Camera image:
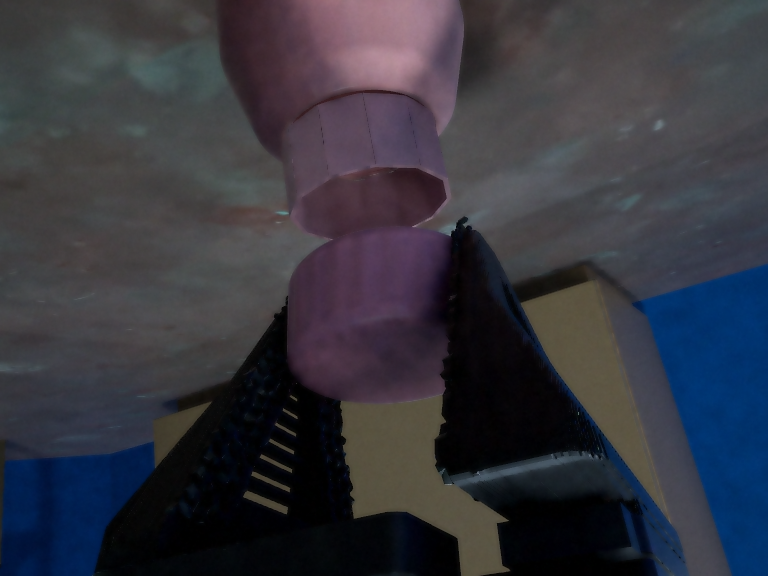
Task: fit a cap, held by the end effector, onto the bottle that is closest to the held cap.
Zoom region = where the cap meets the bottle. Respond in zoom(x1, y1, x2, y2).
zoom(250, 100, 600, 450)
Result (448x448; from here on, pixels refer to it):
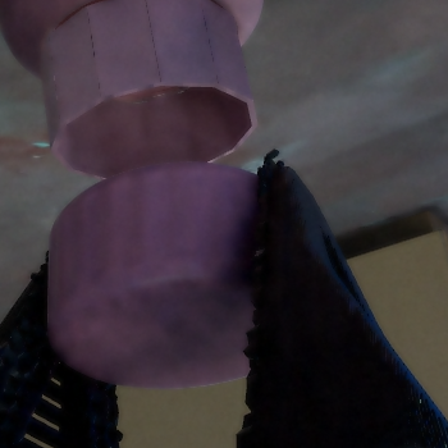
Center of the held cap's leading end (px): [175, 233]
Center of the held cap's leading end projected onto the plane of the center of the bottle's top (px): [157, 133]
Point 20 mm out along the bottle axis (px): [170, 218]
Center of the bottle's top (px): [155, 137]
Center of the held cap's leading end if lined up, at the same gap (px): [173, 237]
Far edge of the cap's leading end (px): [183, 291]

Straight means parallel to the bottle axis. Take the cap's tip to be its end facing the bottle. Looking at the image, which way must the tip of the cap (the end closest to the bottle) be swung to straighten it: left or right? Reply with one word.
left

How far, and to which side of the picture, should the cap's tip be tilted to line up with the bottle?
4.2° to the left

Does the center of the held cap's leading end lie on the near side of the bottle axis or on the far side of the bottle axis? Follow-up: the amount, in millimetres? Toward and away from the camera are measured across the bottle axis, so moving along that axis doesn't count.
2 mm to the near side

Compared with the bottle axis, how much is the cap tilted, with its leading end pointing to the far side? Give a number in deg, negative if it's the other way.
14.3

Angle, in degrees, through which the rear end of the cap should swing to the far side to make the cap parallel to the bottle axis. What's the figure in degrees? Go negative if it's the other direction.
14.3
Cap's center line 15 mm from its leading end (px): [180, 295]
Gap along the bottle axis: 24 mm
